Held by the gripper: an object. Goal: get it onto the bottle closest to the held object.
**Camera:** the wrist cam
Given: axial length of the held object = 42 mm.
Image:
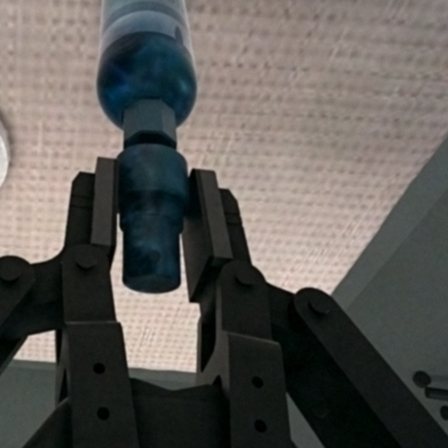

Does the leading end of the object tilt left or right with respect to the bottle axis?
right
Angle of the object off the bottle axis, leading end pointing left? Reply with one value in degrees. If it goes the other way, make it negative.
-3
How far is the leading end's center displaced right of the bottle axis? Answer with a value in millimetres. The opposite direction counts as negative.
0.3
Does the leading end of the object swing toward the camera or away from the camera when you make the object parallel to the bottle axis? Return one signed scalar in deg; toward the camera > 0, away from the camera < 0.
-12
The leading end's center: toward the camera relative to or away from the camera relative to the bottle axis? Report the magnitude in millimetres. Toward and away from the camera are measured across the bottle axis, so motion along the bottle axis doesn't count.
2.3 mm away
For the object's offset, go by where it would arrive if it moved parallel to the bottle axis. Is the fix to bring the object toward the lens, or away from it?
Toward the lens, 2.3 mm.
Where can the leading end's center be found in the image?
(151, 163)
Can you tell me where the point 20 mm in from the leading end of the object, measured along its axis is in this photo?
(149, 217)
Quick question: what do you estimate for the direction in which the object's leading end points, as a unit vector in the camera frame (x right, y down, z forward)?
[0.06, -0.83, 0.56]
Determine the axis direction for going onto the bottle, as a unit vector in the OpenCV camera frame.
[0.02, -0.69, 0.73]
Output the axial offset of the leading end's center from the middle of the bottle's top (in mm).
3.6
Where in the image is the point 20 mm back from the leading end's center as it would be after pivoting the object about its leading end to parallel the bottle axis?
(153, 209)
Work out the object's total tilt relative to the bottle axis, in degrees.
13
